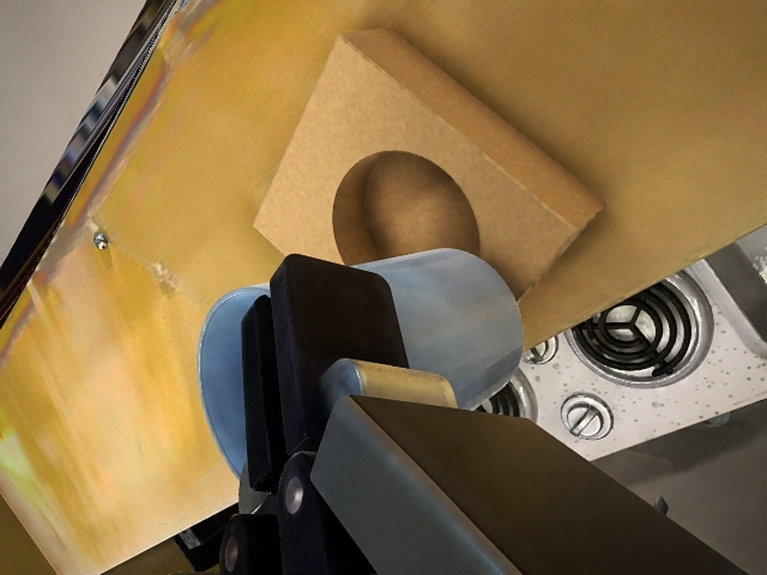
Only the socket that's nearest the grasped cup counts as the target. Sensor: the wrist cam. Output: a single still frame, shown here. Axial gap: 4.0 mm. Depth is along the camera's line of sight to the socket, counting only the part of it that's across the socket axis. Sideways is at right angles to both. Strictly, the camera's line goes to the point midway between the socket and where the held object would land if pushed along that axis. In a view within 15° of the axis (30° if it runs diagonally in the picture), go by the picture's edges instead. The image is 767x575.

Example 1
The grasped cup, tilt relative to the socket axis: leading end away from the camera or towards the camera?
Towards

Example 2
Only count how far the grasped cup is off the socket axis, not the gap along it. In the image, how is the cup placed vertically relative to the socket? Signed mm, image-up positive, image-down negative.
-28.0 mm

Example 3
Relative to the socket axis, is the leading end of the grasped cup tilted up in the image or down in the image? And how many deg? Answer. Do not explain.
Down, 11 degrees

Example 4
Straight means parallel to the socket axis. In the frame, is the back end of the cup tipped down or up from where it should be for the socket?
up

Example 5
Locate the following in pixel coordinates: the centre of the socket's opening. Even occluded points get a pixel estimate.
(401, 235)

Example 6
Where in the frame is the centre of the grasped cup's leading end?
(456, 324)

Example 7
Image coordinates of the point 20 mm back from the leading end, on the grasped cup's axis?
(409, 344)

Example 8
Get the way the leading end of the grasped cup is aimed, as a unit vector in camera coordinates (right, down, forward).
[0.65, -0.21, 0.73]

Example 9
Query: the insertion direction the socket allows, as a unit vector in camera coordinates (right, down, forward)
[0.52, -0.36, 0.77]
